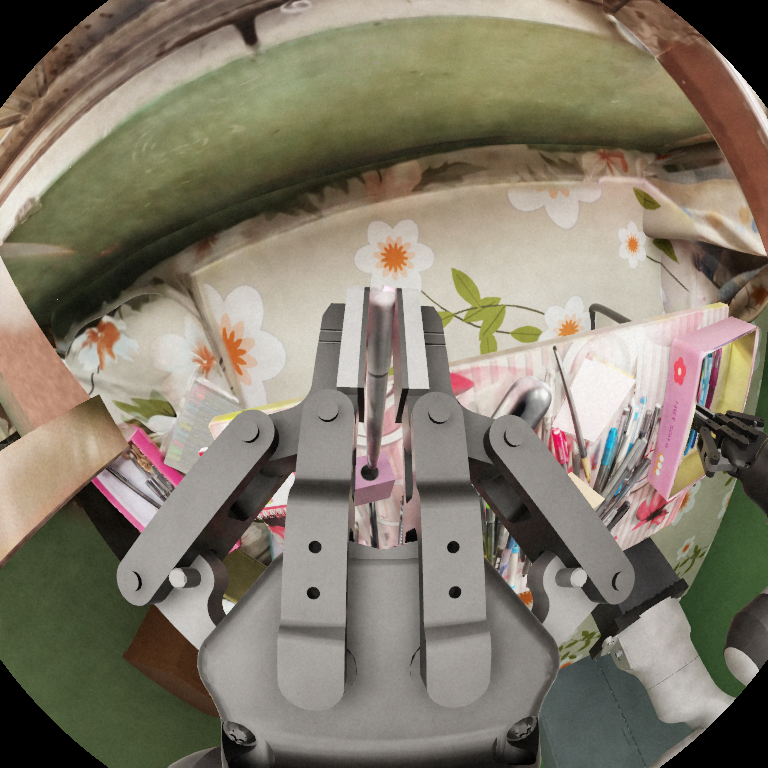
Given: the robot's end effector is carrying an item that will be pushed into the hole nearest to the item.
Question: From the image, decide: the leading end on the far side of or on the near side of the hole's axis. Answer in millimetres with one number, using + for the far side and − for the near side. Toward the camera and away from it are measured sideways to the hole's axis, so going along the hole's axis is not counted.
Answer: +1.0

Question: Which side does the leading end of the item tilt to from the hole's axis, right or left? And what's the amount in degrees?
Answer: 1° right

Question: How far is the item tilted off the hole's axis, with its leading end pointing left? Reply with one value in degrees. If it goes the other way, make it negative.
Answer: -1

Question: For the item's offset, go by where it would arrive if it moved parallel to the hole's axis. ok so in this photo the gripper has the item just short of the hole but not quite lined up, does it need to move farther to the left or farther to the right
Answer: farther to the left

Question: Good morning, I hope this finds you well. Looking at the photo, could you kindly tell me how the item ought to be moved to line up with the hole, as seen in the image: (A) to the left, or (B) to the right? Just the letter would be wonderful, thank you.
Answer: A

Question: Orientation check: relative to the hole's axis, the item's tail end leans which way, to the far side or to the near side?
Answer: Near side

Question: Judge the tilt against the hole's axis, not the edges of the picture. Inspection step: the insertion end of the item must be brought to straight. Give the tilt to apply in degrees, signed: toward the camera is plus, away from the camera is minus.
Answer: 4°

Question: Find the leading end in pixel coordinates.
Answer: (372, 465)

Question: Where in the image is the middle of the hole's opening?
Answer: (369, 472)

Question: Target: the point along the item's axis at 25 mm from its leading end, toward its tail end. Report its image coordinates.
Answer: (373, 453)

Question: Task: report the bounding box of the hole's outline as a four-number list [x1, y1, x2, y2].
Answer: [360, 464, 378, 480]

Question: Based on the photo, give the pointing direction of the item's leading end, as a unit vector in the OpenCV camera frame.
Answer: [-0.05, 0.55, 0.83]

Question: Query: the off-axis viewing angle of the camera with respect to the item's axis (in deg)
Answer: 19

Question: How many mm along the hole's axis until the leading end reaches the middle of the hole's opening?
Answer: 11.3 mm

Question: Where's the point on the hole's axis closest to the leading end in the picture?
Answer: (370, 466)

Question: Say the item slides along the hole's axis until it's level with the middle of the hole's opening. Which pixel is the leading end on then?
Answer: (371, 471)

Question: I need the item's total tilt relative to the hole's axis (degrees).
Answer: 5

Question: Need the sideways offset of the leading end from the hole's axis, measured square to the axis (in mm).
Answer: 1.8
